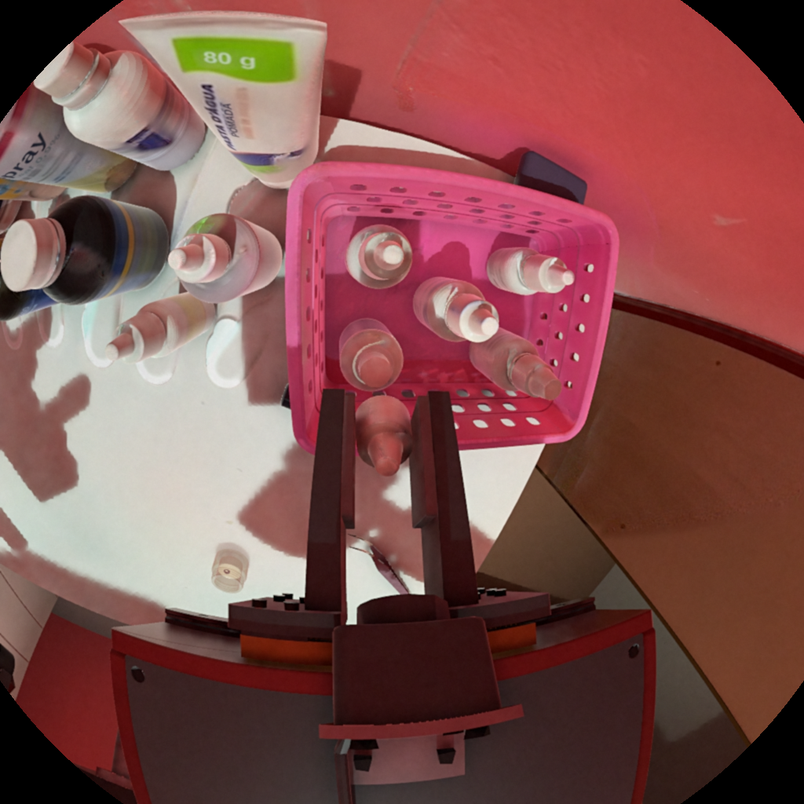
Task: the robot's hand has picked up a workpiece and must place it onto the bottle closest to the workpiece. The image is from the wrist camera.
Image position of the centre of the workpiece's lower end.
(382, 420)

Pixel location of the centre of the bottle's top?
(375, 372)

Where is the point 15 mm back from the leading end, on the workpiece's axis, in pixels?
(384, 442)

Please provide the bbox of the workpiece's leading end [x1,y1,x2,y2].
[354, 394, 409, 444]

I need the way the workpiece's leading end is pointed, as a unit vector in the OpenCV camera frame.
[-0.10, -0.41, 0.91]

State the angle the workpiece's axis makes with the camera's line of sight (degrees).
27.5°

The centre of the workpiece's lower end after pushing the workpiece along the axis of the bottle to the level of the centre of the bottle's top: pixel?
(373, 391)

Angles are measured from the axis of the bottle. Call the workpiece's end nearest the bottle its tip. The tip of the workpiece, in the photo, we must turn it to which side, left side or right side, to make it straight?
left

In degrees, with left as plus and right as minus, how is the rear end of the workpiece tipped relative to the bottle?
+4.6°

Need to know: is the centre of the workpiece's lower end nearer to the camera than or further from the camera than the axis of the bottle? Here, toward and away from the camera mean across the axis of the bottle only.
further

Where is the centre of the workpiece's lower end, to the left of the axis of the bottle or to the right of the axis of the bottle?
left

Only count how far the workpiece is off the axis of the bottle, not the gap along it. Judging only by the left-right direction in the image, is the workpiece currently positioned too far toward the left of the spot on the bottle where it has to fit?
Yes

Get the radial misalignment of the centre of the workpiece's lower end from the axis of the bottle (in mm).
8.4 mm
